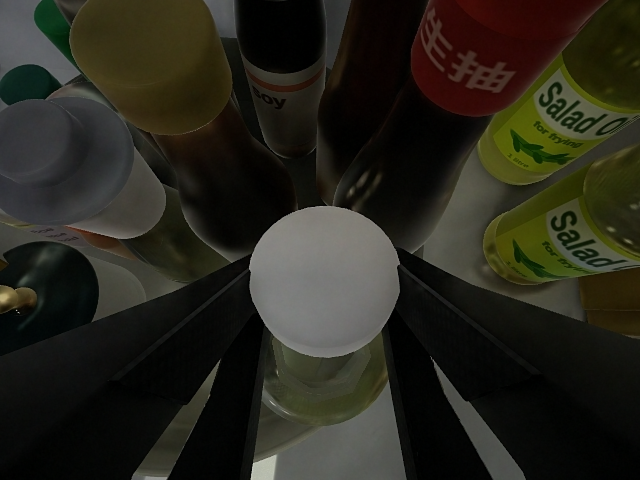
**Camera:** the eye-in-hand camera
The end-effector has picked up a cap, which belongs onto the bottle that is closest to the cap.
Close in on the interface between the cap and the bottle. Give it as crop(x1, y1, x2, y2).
crop(150, 140, 460, 450)
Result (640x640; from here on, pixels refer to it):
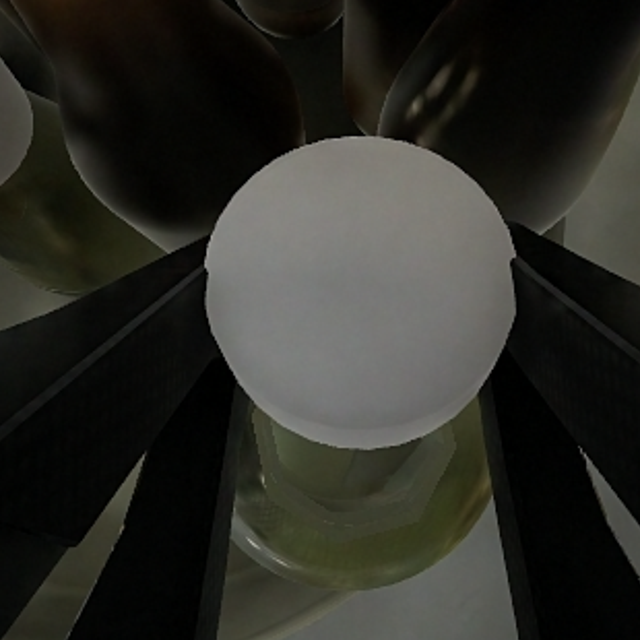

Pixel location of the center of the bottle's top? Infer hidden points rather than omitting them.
(353, 431)

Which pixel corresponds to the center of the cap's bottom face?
(361, 305)

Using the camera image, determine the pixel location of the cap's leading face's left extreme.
(221, 307)

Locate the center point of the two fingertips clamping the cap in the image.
(360, 263)

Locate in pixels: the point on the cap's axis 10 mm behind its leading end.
(360, 266)

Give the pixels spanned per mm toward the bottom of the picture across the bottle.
8.4

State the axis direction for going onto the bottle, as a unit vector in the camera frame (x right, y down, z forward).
[-0.02, 0.26, 0.97]

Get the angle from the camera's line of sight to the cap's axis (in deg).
23°

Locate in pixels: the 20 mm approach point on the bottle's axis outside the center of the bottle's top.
(358, 446)

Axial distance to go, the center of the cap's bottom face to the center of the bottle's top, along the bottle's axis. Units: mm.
Hard to tell when looking along the axis: roughly 10 to 21 mm. A look from the side would help.

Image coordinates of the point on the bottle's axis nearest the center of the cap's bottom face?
(356, 440)

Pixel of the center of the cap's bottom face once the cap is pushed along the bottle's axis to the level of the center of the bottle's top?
(357, 316)

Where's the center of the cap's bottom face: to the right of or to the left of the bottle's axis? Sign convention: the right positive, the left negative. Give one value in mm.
1

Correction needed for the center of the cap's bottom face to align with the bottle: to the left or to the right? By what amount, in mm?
left, 1 mm

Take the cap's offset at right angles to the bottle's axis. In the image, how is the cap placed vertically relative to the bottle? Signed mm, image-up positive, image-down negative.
+14 mm

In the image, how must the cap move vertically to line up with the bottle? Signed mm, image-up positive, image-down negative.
-14 mm

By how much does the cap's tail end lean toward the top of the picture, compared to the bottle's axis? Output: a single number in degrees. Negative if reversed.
16

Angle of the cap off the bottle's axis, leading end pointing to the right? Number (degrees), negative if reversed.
2
